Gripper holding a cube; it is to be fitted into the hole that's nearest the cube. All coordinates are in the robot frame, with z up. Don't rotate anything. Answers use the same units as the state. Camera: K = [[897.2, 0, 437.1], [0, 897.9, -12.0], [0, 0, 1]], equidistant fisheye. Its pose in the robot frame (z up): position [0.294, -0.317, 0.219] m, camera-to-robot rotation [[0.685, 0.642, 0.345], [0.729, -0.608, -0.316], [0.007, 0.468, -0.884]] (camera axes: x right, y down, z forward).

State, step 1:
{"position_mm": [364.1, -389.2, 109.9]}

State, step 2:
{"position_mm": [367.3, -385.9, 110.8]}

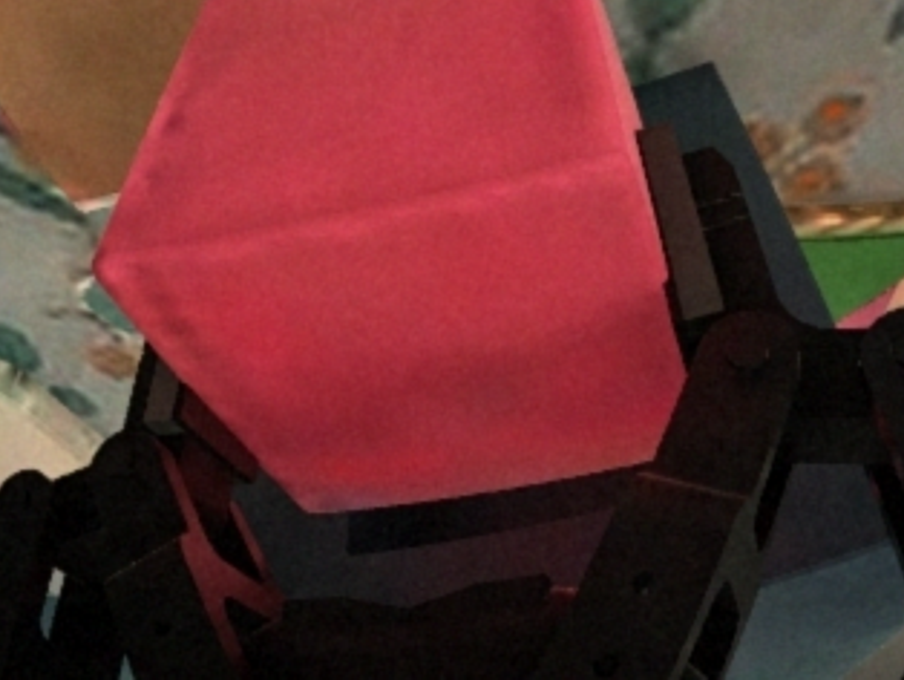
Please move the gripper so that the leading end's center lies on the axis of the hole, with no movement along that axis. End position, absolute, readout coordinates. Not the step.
[364.5, -392.5, 102.0]
